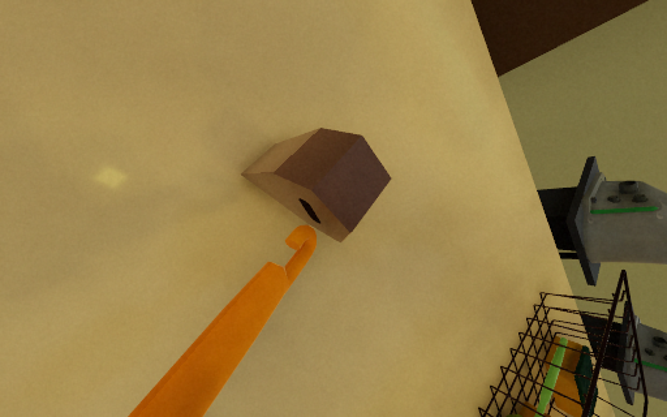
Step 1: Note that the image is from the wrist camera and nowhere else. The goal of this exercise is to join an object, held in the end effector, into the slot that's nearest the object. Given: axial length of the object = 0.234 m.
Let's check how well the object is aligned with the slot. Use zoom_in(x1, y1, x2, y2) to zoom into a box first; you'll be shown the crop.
zoom_in(180, 140, 380, 340)
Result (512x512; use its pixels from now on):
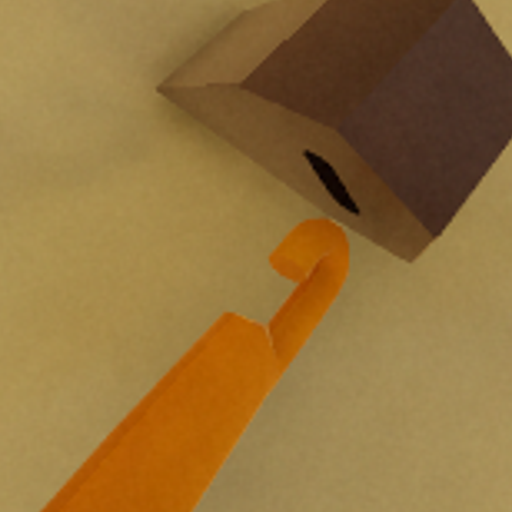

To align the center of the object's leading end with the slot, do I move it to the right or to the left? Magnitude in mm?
6.6 mm left

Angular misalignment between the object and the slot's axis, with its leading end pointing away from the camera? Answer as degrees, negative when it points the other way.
+23

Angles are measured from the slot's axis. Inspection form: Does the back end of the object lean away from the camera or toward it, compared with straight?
The back end leans 23° toward the camera.

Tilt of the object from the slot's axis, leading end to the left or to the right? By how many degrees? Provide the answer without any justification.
1° left

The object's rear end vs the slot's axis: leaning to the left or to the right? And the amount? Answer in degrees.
1° right

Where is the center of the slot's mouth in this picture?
(333, 184)

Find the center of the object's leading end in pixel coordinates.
(339, 234)

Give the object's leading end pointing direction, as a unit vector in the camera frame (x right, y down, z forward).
[0.44, -0.58, 0.69]

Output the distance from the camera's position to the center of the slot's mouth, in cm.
9.0 cm

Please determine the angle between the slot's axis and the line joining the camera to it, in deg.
75

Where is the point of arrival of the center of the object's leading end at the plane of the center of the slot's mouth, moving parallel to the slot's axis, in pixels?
(358, 211)

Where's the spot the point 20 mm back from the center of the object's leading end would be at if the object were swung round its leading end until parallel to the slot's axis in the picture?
(262, 327)

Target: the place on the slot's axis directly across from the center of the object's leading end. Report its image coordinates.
(312, 207)
